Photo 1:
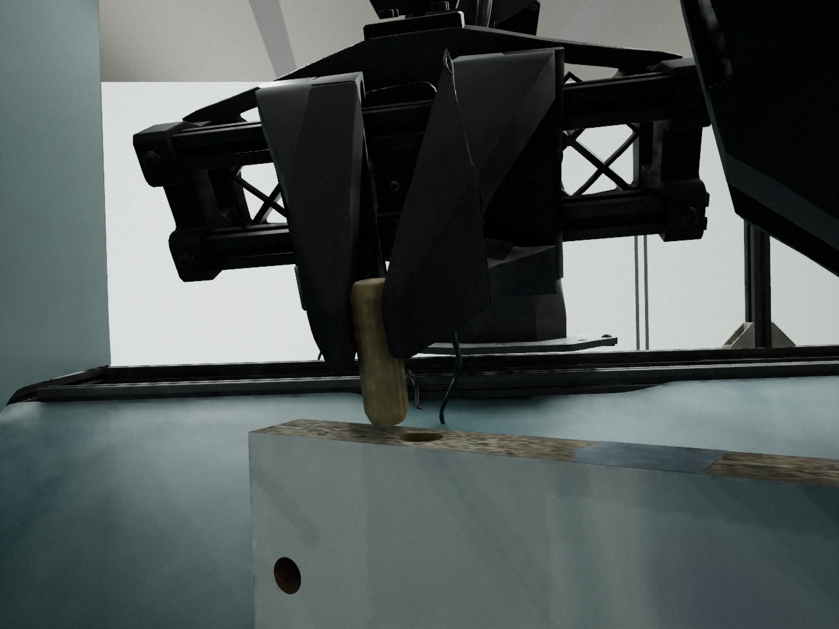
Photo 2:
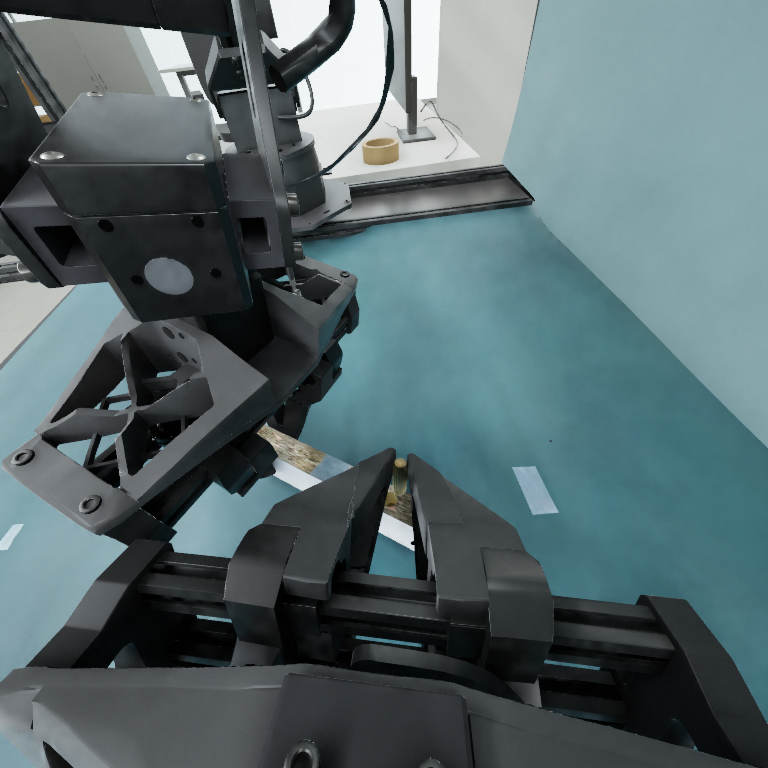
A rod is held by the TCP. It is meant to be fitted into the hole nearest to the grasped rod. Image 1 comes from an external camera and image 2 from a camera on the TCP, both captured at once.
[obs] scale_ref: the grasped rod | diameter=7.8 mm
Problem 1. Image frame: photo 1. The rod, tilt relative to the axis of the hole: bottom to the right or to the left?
Right
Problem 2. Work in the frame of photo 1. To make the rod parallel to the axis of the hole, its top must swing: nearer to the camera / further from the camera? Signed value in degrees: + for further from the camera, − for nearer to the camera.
11
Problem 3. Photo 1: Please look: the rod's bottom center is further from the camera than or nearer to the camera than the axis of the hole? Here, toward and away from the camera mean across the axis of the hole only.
Nearer
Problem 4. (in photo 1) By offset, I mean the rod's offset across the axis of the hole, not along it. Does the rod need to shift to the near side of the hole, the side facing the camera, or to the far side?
far
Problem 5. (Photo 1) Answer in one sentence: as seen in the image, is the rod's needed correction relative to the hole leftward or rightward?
Its needed correction is rightward.
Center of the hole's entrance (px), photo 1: (421, 437)
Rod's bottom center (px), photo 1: (388, 420)
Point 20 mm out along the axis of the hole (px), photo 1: (418, 326)
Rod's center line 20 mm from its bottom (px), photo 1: (374, 308)
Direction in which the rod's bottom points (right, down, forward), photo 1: [0.10, 0.97, 0.21]
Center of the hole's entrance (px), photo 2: (389, 499)
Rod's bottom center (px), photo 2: (399, 490)
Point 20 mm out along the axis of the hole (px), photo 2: (387, 484)
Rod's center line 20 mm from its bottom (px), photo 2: (400, 468)
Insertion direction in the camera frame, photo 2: [0.08, 0.64, 0.76]
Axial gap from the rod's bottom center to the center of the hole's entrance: 3.8 mm
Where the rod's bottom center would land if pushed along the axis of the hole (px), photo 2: (399, 493)
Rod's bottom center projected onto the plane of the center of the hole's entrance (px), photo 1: (388, 442)
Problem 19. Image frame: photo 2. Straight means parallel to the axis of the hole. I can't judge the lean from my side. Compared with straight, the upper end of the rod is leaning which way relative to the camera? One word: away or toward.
away
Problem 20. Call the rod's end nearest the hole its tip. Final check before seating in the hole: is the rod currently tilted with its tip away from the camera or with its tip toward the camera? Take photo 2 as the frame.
It is tilted with its tip 11° toward the camera.
